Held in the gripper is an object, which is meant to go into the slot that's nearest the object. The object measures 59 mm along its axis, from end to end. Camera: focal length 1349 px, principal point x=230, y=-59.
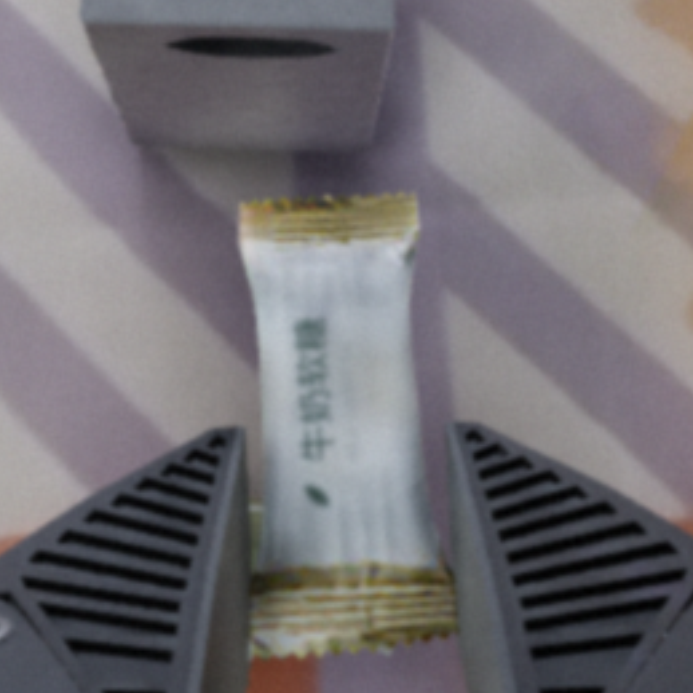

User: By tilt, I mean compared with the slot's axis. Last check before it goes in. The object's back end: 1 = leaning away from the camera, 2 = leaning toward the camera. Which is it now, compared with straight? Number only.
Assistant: 2
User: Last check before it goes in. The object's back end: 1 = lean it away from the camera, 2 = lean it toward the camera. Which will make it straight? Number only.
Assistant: 1
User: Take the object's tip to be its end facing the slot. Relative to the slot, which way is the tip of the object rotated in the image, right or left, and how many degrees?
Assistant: Left, 5 degrees
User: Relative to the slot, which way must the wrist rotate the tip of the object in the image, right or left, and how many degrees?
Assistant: Right, 5 degrees
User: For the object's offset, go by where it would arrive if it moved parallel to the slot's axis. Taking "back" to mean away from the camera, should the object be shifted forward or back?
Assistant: forward
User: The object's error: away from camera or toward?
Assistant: Away from the camera.
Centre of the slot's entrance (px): x=253, y=48
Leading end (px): x=327, y=195
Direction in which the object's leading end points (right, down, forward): [-0.03, -0.88, 0.47]
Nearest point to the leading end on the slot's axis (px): x=247, y=180
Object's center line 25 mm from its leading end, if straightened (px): x=324, y=377
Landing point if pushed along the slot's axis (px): x=329, y=66
